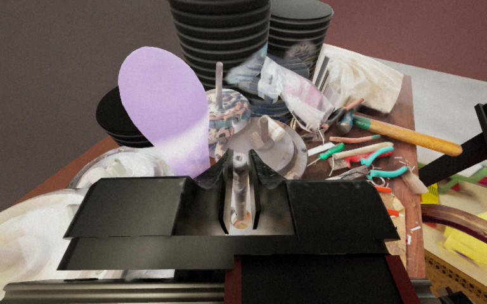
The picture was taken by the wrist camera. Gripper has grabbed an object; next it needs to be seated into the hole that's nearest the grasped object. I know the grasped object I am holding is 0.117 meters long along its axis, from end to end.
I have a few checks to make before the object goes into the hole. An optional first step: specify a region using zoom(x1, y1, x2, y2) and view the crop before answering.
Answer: zoom(190, 160, 290, 260)
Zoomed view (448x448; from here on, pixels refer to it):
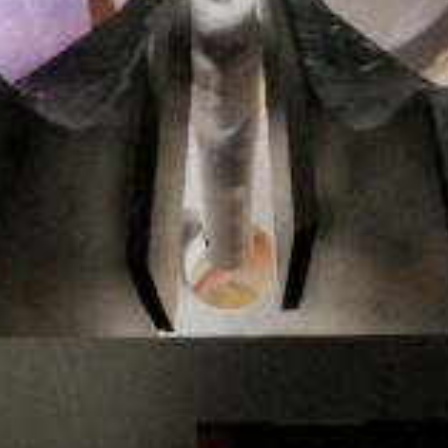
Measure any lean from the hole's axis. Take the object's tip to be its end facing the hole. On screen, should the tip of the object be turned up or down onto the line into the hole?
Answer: up
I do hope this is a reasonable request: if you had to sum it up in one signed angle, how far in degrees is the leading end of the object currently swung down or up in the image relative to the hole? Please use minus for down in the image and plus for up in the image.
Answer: -7°
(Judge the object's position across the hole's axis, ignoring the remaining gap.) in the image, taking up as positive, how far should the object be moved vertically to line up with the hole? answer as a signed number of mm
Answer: -2.0 mm
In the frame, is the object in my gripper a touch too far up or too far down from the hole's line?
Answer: up
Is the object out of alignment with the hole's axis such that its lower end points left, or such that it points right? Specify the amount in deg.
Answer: 0 deg
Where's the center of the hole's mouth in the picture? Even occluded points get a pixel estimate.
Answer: (230, 260)
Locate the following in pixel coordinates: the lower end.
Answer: (228, 248)
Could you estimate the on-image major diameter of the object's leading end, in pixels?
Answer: 48 px
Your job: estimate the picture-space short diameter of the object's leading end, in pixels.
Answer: 47 px
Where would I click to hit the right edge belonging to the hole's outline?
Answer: (276, 260)
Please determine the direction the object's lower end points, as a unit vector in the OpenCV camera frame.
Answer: [0.00, 0.68, 0.74]
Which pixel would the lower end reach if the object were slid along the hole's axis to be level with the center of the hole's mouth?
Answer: (229, 253)
